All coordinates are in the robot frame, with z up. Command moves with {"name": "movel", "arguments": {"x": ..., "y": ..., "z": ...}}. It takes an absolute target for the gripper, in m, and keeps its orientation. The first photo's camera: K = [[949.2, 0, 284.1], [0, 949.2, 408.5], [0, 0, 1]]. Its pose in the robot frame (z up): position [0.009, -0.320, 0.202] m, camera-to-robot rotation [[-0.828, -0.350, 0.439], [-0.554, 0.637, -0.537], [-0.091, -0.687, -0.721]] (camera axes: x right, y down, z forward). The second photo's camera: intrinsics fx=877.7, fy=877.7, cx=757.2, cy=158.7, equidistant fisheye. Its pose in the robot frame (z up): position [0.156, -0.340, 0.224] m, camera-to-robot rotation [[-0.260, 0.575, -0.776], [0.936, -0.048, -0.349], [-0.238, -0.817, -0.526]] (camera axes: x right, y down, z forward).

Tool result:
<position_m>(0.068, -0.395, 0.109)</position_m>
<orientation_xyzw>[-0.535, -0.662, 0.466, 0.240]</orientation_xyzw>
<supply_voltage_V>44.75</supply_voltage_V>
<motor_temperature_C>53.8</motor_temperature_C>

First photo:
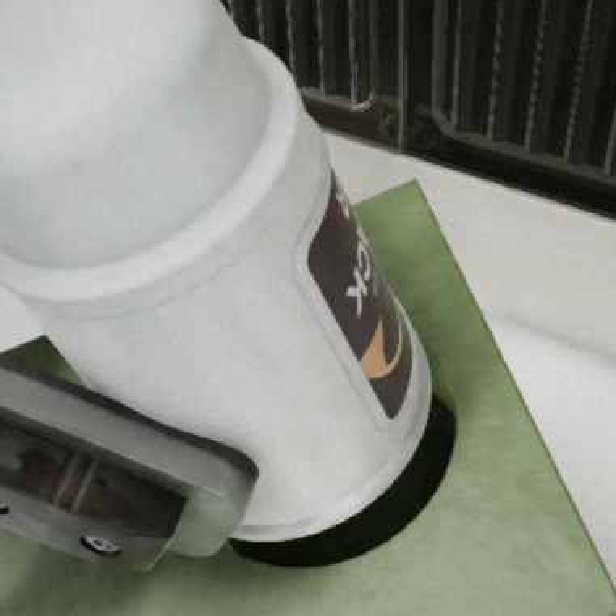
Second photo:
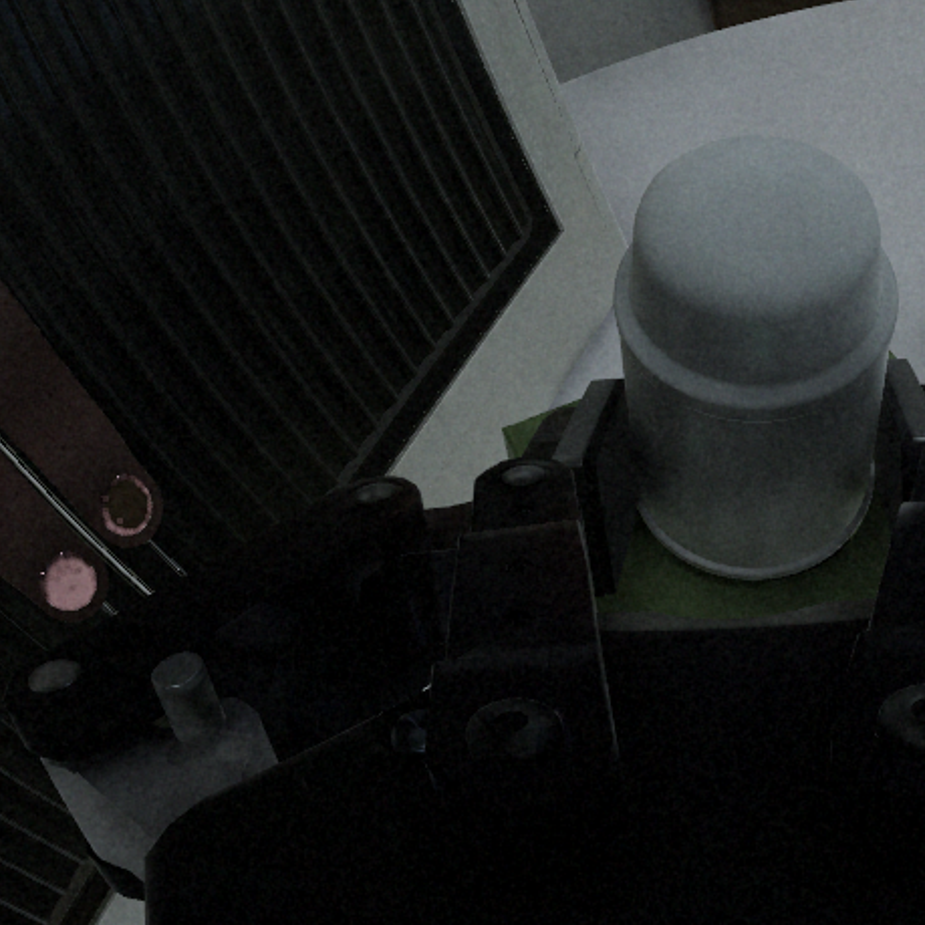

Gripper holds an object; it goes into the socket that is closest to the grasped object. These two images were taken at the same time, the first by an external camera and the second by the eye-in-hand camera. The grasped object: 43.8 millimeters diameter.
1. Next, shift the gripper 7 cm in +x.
{"name": "movel", "arguments": {"x": 0.138, "y": -0.395, "z": 0.109}}

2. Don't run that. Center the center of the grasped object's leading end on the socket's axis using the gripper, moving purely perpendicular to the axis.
{"name": "movel", "arguments": {"x": 0.066, "y": -0.395, "z": 0.109}}
